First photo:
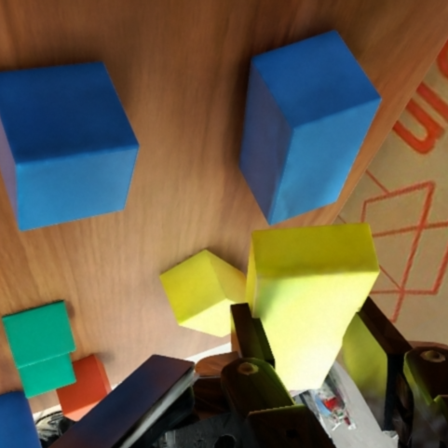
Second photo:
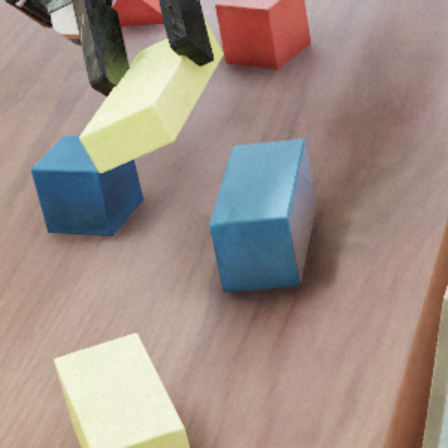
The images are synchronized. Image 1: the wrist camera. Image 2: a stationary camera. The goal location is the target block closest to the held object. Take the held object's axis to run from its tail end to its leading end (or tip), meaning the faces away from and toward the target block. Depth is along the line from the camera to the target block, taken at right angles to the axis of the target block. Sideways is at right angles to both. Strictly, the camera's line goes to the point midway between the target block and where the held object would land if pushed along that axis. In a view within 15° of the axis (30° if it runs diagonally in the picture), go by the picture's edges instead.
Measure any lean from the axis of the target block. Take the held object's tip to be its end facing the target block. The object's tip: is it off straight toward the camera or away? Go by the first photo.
Away, by 13°.
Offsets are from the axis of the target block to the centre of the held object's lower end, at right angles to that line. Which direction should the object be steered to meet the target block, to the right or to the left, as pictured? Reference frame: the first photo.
It should be steered to the right.
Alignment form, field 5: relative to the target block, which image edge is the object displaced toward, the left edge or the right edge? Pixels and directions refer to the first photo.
Left edge
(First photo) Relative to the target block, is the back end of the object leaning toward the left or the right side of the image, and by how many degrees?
Toward the left side, 15 degrees
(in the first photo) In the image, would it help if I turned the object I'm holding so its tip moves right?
No
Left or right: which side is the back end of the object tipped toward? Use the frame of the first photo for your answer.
Left
